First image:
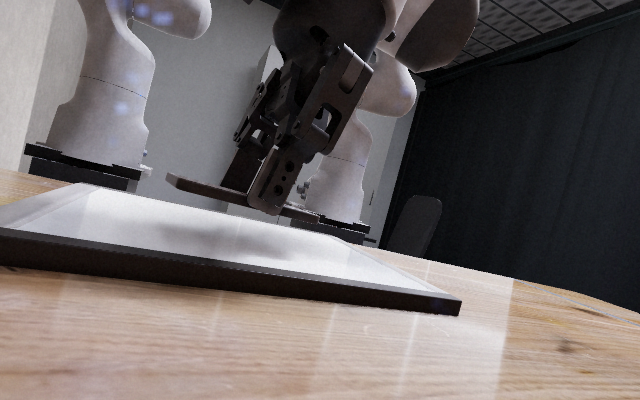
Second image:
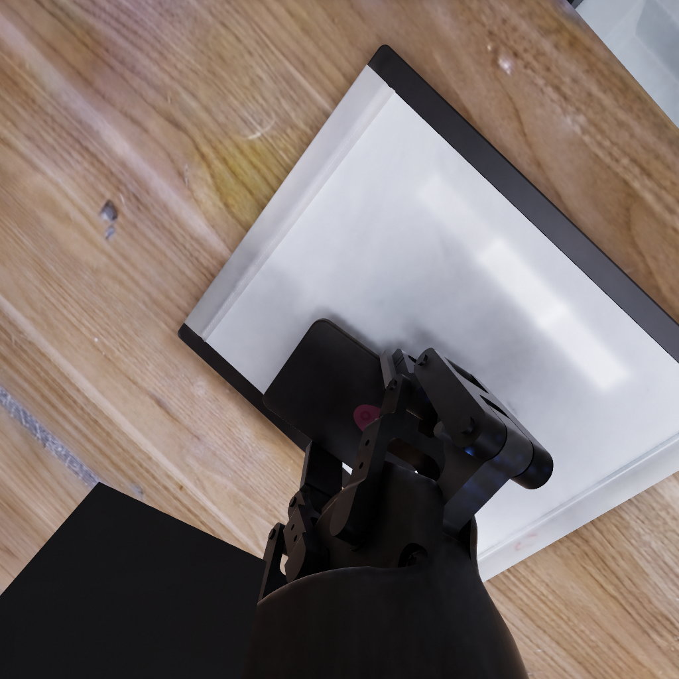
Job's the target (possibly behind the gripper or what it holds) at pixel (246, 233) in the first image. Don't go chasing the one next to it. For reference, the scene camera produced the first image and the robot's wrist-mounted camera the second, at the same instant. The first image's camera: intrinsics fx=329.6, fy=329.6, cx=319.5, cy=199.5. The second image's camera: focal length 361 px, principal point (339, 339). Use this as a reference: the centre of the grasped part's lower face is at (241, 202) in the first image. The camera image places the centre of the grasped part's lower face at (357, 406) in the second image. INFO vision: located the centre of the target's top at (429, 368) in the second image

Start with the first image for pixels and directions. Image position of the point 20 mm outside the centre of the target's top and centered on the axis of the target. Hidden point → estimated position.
(252, 210)
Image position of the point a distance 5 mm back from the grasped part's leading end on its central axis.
(243, 196)
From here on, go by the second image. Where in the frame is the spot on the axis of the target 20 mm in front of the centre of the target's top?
(429, 381)
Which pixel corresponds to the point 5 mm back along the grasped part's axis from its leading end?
(356, 410)
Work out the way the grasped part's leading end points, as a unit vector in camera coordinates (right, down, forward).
[0.18, -0.28, 0.94]
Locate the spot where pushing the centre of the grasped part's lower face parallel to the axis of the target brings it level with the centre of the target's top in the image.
(365, 387)
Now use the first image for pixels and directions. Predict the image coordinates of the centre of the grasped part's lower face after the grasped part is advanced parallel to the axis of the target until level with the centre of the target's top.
(231, 240)
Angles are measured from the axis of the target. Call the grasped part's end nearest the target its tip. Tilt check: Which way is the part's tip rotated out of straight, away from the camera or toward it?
The tip is rotated 1.8° toward the camera.
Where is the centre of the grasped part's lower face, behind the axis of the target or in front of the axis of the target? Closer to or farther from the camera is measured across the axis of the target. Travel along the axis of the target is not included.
In front
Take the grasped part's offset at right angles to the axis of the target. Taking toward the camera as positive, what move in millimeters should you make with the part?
-41.7 mm
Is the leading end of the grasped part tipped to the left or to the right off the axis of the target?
Left
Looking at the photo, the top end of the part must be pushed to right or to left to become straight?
left
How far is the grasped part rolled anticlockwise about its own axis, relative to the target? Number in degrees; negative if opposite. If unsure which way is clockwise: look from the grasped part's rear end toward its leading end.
6.5
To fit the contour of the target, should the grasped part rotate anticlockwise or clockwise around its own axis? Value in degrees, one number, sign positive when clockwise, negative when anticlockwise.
6.5
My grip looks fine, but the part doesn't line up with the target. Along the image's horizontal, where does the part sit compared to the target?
To the left of it.
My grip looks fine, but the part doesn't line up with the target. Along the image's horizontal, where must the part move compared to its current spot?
To the right of it.
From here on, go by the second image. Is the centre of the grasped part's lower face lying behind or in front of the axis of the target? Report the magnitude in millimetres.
21.4 mm behind
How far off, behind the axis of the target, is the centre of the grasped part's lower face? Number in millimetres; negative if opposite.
21.4
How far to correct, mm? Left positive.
-36.9 mm
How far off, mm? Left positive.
36.9 mm
